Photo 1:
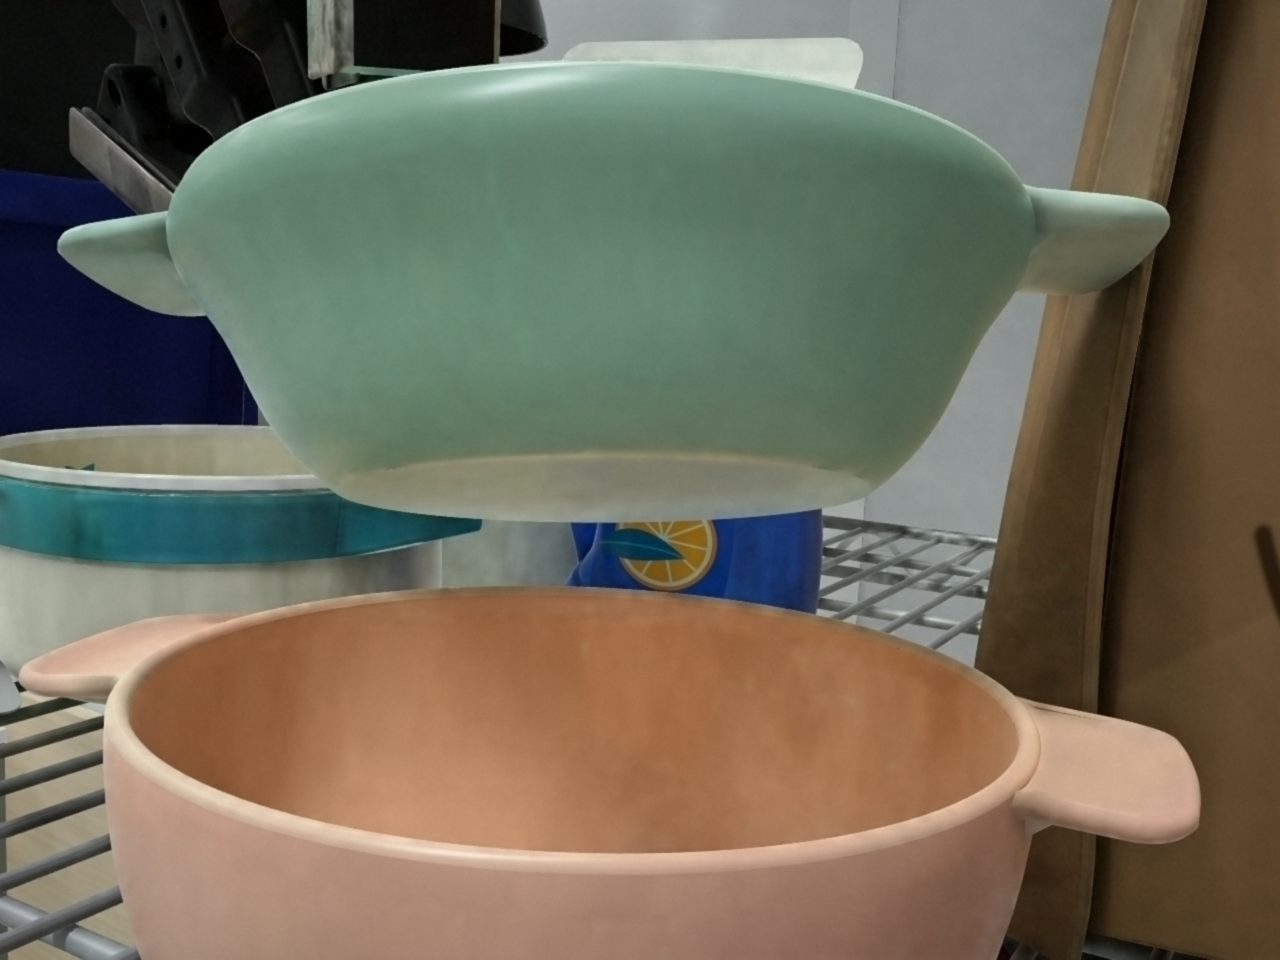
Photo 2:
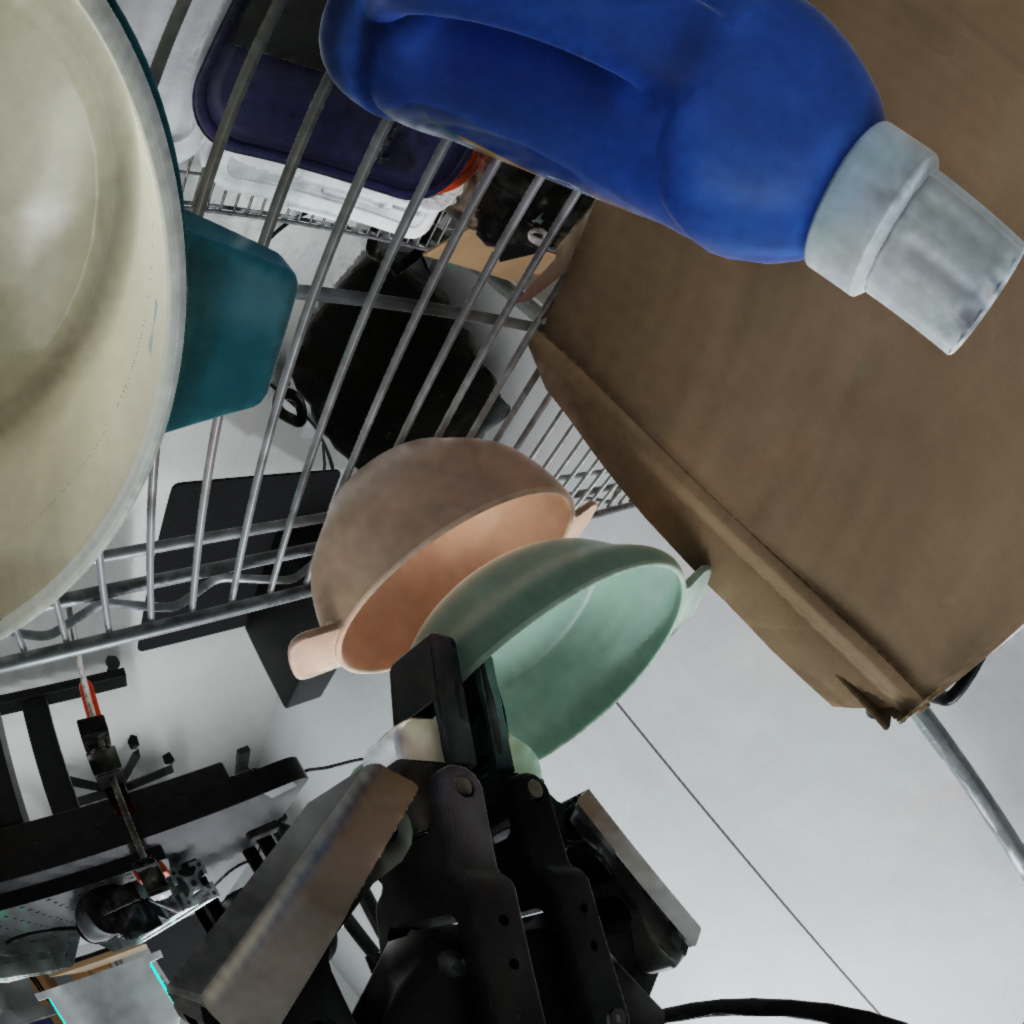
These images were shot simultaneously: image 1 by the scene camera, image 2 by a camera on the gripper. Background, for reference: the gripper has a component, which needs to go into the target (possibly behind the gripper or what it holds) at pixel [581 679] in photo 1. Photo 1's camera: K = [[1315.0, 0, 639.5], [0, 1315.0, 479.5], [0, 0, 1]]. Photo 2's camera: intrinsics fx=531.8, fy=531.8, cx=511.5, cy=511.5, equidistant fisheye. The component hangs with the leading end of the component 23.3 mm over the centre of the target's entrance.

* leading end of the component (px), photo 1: (605, 496)
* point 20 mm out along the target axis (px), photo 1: (587, 533)
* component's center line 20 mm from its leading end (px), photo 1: (605, 359)
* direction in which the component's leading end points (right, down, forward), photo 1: [0.00, 0.99, -0.14]
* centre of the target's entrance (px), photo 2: (464, 591)
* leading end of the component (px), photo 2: (502, 621)
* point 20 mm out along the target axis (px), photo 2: (491, 628)
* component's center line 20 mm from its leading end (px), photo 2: (532, 658)
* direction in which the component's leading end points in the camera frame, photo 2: [-0.55, -0.57, 0.61]
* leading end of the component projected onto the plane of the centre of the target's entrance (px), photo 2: (468, 575)
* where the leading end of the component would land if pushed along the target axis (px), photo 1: (598, 653)
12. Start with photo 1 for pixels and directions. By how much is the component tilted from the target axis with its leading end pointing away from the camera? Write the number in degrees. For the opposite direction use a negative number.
-15.4
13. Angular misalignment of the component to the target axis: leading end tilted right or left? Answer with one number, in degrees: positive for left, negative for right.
-2.5
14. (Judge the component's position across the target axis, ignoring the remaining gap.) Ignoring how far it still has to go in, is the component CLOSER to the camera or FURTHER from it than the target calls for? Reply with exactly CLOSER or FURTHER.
FURTHER
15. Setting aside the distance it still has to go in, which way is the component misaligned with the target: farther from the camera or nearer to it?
Farther
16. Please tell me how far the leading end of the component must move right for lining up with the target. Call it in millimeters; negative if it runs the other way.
-2
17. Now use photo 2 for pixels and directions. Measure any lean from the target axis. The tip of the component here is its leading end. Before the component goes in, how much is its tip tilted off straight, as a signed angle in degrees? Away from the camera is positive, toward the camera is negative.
+15.5°
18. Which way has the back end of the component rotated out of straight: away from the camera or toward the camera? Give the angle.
Toward the camera, 15.5°
